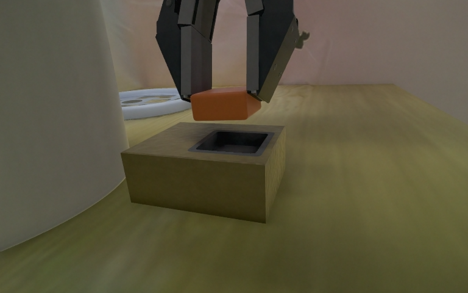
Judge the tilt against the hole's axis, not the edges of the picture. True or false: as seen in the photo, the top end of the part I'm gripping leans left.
True
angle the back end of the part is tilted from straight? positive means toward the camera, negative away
-3°
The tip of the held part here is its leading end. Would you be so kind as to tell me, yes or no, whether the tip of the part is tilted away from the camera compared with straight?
No
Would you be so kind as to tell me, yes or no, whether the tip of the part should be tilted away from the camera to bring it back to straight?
Yes
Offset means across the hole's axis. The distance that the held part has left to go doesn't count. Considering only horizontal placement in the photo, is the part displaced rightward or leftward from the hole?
It's displaced leftward.
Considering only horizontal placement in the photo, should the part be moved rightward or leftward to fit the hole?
It should be moved rightward.
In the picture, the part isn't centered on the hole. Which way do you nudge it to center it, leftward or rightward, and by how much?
Rightward, 1.8 mm
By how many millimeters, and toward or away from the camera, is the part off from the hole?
4.6 mm away from the camera.
